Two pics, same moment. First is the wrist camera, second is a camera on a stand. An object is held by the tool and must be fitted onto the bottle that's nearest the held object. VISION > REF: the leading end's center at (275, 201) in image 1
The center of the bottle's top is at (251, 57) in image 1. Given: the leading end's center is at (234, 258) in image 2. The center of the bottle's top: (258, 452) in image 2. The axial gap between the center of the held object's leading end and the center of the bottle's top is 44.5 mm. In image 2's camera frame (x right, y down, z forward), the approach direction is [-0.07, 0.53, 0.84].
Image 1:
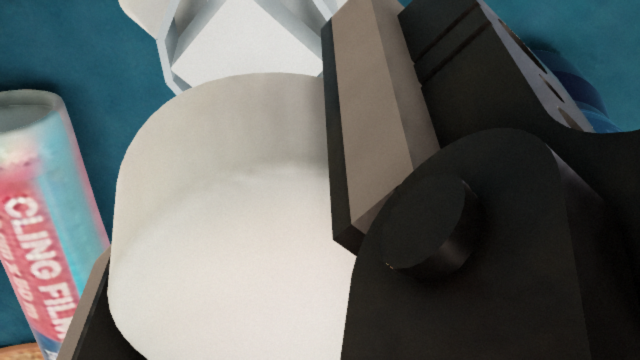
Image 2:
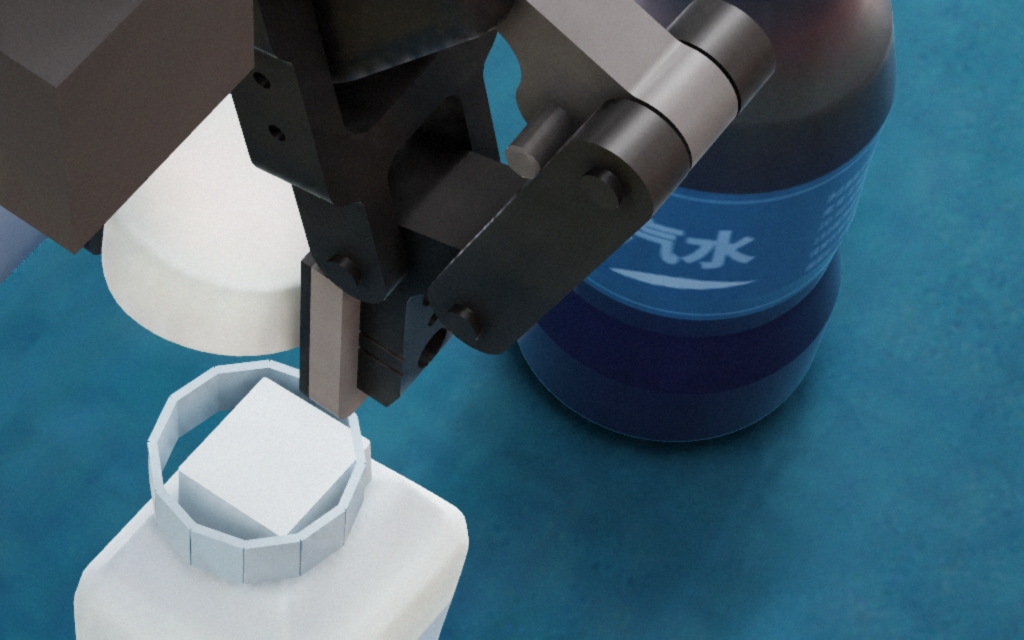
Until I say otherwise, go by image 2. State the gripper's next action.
Tilt the object's tail end 6 degrees left and 7 degrees toward the camera, pivoting on its leading end. Move the object 4 mm right and 5 mm toward the camera. Then guide it straight on.
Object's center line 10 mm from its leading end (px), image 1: (284, 269)
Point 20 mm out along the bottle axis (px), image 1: (244, 116)
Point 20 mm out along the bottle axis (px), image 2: (259, 382)
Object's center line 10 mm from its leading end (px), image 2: (242, 210)
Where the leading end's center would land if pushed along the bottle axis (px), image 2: (234, 423)
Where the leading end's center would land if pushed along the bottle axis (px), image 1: (280, 39)

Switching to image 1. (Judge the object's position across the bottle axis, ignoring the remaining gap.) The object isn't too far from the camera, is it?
No, it isn't.

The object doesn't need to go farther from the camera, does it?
Yes, it does.
